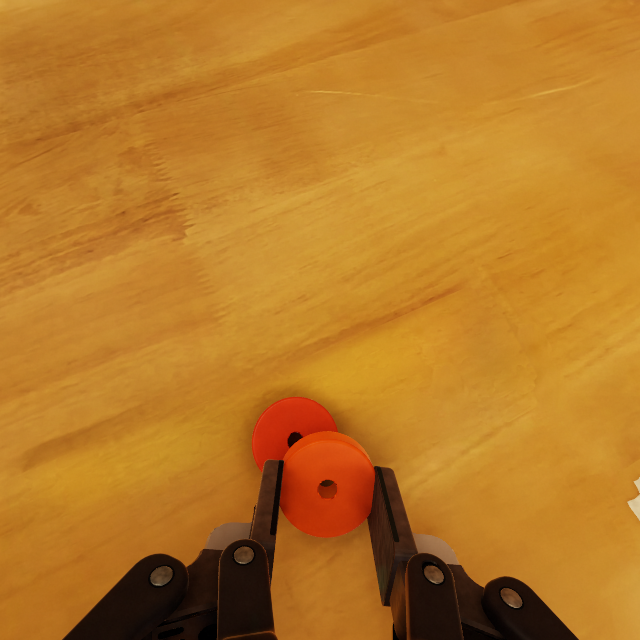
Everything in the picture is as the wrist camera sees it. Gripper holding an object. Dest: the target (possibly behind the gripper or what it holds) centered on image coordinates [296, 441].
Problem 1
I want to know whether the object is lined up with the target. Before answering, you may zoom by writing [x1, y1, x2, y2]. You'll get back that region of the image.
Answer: [190, 310, 450, 570]
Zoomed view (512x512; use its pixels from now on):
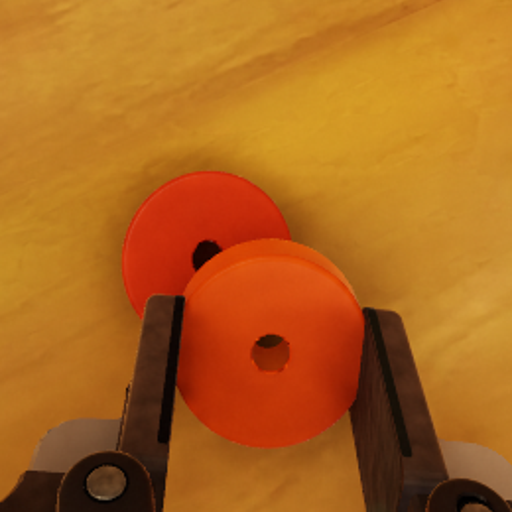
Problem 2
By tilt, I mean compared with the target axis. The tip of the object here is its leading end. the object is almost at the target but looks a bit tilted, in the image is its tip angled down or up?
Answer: its tip is angled up.
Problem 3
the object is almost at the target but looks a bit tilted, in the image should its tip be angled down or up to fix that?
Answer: its tip should be angled down.
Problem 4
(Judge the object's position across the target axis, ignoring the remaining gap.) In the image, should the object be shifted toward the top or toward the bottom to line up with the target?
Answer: Toward the top
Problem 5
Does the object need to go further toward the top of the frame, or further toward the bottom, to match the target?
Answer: Further toward the top
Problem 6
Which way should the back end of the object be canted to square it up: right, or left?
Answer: It should be canted right.
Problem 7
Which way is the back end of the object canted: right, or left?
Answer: It's canted left.
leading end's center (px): (267, 329)
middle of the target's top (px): (209, 258)
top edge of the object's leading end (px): (269, 237)
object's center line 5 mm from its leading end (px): (269, 341)
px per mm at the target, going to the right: 4.7
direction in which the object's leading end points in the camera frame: [-0.05, -0.05, 1.00]
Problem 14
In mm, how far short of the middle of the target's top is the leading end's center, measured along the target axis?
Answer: Can't tell exactly when looking along the axis: roughly 3 to 21 mm. A look from the side would settle it.
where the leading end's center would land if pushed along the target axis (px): (260, 323)
